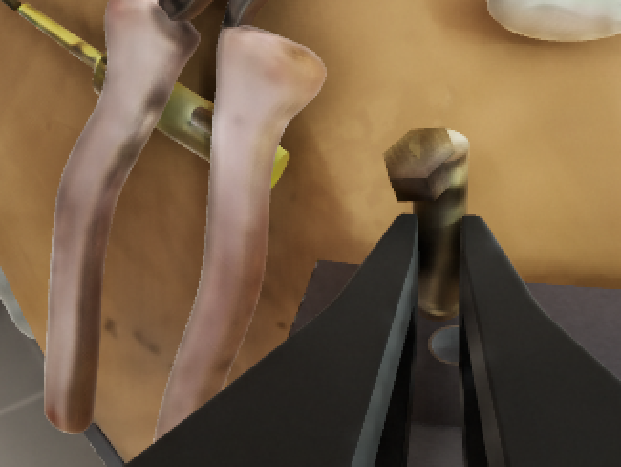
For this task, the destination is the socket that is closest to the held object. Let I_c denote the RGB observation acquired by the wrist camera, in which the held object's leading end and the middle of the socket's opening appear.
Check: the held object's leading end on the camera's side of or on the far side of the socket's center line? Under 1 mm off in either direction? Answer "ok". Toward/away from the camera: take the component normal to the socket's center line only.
Far side

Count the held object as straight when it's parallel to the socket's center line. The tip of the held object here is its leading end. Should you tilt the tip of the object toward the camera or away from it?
toward

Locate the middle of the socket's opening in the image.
(457, 344)

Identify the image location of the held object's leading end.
(438, 308)

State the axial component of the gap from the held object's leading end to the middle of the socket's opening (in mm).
8.7

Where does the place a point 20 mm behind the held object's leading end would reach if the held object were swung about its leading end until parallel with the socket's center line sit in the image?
(437, 230)

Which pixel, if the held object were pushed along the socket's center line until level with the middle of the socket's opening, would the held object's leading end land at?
(439, 336)
